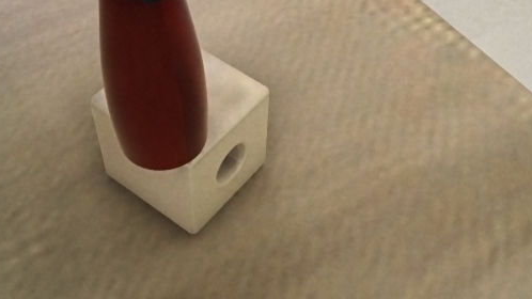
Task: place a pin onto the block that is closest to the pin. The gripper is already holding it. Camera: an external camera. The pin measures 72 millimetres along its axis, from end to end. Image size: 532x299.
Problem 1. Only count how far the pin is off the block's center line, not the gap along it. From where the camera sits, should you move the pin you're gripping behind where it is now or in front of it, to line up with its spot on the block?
Behind
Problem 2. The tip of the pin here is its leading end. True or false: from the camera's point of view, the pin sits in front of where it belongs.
True
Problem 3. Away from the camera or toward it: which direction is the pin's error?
Toward the camera.
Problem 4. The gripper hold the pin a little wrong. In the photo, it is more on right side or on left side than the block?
Left side
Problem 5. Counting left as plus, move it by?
-4 mm
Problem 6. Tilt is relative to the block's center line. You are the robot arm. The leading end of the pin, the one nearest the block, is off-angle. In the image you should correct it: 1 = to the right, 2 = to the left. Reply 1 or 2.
2
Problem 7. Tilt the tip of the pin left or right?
Left
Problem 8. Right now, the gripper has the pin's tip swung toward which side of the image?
Right
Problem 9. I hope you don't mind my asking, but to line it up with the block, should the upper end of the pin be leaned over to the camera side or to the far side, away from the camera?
Camera side
